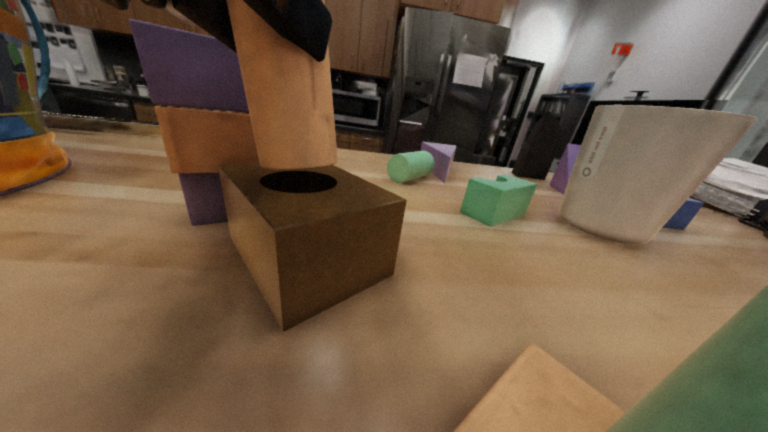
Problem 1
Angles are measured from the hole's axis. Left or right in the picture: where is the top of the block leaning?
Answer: Left
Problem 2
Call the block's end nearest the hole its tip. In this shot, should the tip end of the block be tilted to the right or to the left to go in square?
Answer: It should be tilted to the left.
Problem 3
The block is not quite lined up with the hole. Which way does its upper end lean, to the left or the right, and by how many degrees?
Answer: To the left, 6°
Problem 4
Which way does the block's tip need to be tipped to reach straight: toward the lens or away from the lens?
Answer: Away from the lens, by 6°.
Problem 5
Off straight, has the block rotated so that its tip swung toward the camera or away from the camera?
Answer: Toward the camera
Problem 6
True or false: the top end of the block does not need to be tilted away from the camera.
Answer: True
